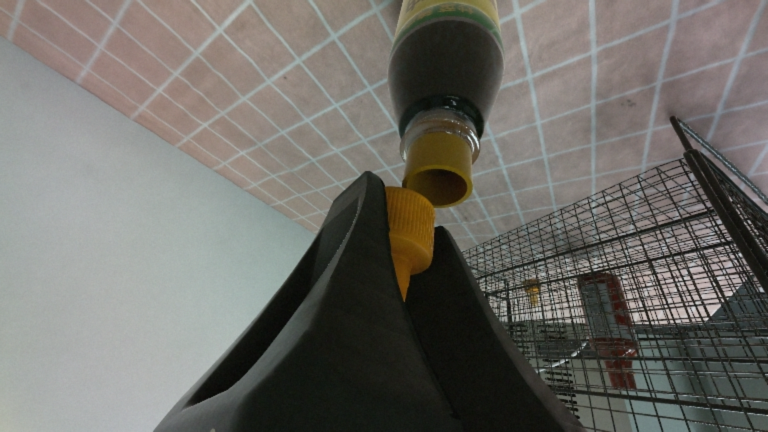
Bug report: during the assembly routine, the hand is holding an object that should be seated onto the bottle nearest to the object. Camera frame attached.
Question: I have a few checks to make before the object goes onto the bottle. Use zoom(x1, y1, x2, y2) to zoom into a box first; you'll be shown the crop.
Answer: zoom(260, 70, 520, 330)
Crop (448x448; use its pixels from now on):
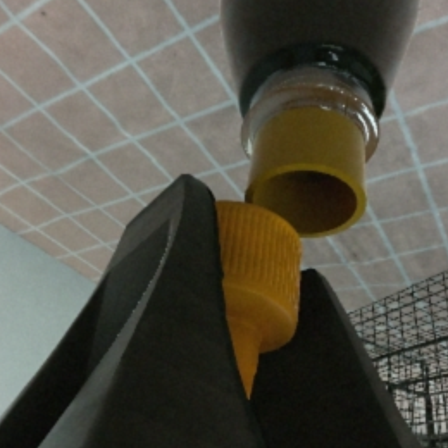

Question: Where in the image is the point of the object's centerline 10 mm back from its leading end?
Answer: (226, 284)

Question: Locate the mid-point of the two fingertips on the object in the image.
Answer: (225, 257)

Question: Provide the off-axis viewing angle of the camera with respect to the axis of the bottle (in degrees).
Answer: 52

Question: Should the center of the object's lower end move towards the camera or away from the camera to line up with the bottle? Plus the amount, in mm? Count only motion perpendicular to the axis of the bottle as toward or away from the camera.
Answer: 9.5 mm towards

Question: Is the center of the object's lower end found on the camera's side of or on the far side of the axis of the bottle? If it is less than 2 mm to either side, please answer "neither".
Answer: far side

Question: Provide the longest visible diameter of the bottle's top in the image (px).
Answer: 122

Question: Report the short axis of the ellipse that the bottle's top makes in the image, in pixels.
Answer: 74

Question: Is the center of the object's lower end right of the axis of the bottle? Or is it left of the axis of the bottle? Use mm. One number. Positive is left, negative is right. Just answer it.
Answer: 14.5

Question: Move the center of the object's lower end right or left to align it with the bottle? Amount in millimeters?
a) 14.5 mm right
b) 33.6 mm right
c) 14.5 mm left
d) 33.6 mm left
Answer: a

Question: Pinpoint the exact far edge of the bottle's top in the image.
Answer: (296, 238)

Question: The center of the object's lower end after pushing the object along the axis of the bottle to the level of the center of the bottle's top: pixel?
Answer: (235, 223)

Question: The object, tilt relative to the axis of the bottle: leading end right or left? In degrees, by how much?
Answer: 1° left

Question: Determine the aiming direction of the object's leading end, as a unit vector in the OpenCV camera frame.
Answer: [0.13, -0.79, 0.60]

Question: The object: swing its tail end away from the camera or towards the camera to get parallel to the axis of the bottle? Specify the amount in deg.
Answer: 6° away

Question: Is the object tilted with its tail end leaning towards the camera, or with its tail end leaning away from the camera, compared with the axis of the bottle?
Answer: towards

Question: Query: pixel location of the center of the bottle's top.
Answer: (303, 204)

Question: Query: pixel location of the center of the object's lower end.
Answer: (231, 247)

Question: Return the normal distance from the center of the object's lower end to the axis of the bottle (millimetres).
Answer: 17.4
